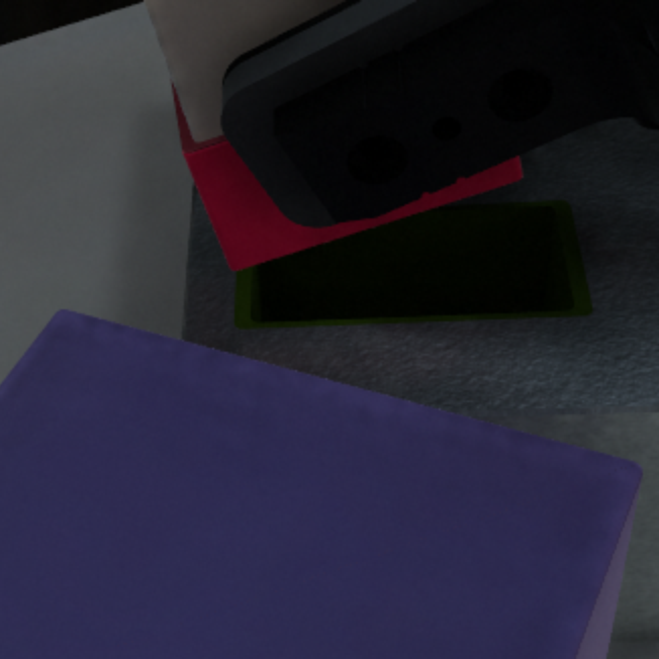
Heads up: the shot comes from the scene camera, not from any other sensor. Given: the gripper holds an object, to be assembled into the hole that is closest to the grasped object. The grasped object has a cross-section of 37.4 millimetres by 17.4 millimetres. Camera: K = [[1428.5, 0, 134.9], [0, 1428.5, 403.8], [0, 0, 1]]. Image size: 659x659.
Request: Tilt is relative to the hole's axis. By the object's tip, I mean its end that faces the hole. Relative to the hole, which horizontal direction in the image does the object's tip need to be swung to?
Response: Left
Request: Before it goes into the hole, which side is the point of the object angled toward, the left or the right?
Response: It's angled toward the right.
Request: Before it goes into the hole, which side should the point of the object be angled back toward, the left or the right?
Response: It should be angled back toward the left.
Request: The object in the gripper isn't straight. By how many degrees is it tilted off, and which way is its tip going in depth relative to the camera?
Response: 2.2°, tip away from the camera
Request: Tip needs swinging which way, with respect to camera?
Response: Toward the camera.
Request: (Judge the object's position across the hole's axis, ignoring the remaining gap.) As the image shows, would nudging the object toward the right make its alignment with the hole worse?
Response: No
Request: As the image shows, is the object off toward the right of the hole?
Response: No
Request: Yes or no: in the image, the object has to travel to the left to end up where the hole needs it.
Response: No
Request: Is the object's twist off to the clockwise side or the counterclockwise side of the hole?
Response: counterclockwise
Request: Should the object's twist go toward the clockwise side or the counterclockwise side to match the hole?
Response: clockwise
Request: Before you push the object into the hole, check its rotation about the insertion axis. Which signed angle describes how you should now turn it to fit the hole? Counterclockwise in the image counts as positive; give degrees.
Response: -8.5°
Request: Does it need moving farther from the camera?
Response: Yes.
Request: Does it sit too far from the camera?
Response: No.
